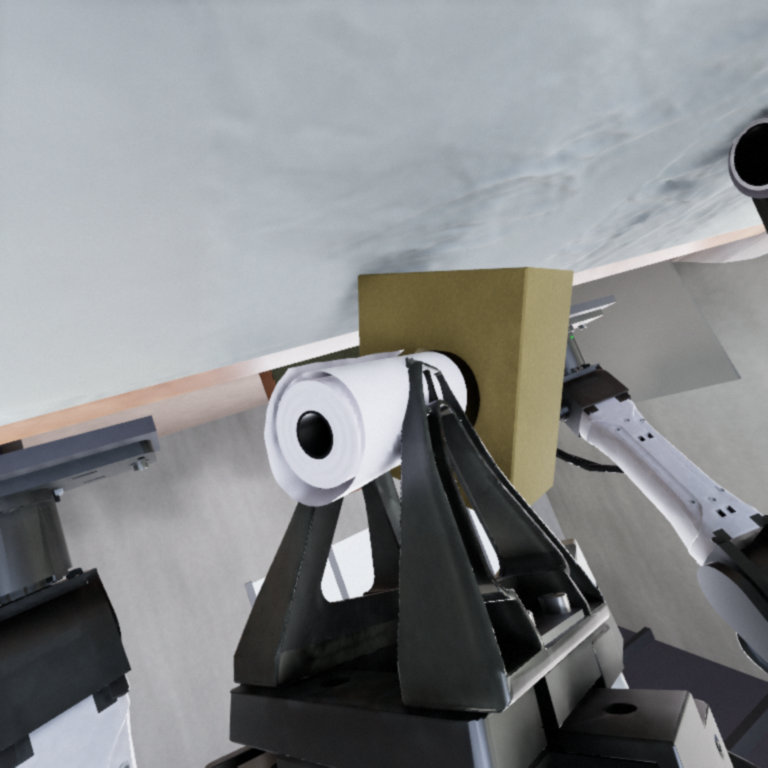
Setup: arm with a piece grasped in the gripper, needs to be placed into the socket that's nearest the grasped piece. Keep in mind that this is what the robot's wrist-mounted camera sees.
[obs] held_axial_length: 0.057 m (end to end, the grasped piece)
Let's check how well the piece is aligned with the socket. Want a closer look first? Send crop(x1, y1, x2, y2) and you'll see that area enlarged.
crop(190, 200, 570, 580)
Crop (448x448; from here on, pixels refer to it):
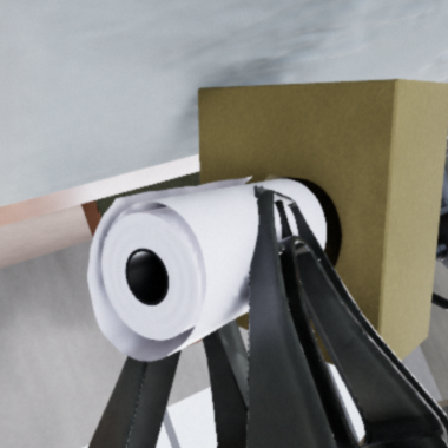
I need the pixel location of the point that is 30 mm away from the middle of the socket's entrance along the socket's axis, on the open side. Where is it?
(222, 259)
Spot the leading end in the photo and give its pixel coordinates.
(271, 235)
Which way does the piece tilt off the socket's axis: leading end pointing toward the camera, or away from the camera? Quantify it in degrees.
away, 10°
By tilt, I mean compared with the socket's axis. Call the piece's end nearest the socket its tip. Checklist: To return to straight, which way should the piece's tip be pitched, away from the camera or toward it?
The tip should be pitched 10° toward the camera.
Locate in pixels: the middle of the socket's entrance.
(288, 237)
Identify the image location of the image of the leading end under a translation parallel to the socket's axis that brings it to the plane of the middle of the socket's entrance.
(285, 230)
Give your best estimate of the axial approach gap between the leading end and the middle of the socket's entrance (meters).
0.0072 m
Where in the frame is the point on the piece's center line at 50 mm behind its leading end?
(162, 274)
